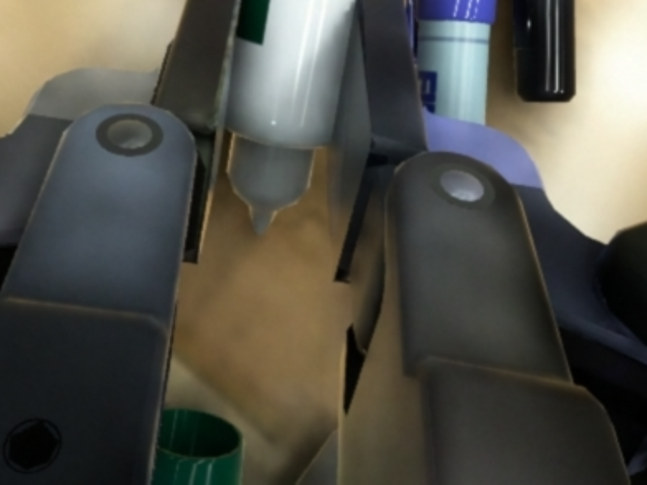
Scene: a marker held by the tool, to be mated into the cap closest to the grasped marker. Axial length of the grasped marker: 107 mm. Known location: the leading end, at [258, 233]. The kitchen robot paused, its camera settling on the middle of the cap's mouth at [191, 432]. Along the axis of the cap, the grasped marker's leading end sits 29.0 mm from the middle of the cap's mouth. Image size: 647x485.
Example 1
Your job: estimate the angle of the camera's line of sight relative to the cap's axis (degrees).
66

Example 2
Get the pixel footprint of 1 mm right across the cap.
7.1

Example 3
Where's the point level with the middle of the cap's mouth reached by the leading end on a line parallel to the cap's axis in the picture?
[222, 441]

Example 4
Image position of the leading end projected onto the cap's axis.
[227, 226]

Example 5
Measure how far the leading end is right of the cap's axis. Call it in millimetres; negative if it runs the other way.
4.5

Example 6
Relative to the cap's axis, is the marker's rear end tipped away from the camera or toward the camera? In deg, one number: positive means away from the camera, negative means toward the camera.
-12

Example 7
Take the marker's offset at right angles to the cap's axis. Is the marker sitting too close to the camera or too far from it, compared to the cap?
Too close

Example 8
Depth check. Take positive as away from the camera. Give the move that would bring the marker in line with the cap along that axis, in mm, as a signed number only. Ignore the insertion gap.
+0.8

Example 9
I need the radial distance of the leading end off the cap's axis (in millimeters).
4.6
